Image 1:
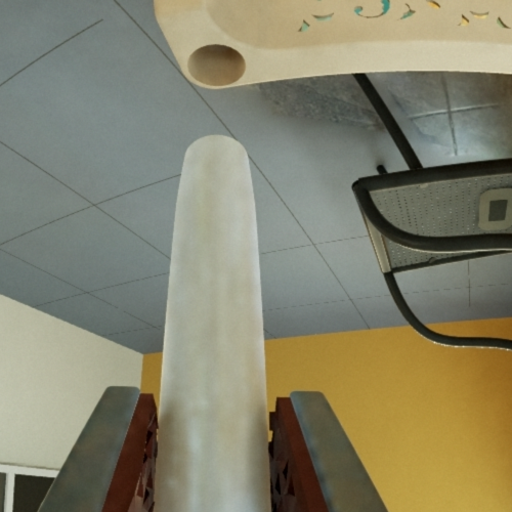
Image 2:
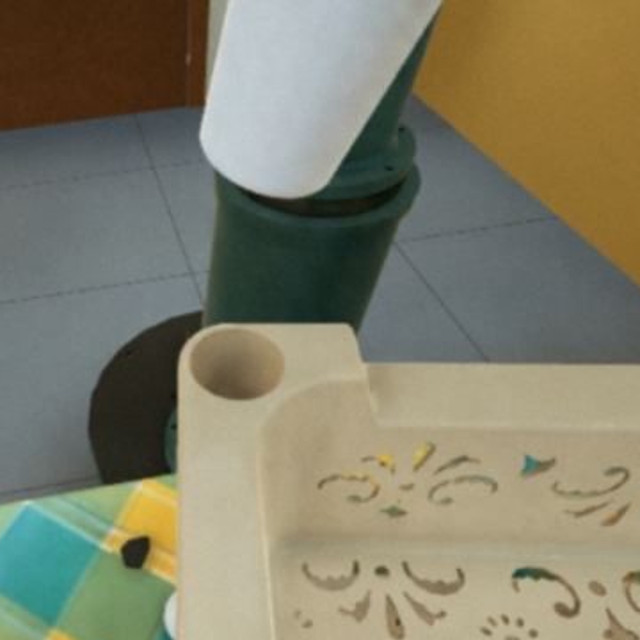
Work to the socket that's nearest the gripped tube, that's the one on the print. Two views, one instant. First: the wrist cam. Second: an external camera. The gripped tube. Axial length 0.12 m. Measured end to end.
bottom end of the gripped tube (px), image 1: (216, 159)
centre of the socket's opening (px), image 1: (216, 65)
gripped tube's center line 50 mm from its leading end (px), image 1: (213, 331)
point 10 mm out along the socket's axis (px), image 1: (214, 88)
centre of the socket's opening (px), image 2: (236, 362)
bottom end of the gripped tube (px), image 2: (265, 153)
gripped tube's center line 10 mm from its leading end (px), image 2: (308, 50)
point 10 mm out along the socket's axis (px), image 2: (243, 319)
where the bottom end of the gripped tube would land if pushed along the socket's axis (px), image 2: (232, 369)
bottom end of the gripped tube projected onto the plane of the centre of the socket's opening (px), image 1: (222, 66)
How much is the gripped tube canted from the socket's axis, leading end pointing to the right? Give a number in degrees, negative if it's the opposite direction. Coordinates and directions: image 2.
-14
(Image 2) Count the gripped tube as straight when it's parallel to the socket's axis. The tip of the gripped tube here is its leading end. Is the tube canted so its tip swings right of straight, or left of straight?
Left
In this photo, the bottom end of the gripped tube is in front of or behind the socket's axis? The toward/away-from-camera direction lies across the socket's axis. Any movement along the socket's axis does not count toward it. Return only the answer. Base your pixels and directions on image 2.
in front
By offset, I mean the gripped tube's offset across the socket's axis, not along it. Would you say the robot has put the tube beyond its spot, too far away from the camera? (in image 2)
No
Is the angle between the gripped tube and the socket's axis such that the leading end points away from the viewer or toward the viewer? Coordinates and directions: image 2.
away
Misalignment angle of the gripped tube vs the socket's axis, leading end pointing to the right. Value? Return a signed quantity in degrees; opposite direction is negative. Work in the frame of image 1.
-1
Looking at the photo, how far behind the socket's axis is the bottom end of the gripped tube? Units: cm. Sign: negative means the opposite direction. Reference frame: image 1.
+0.03
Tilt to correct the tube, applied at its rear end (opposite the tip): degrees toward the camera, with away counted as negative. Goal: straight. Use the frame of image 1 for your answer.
-15°
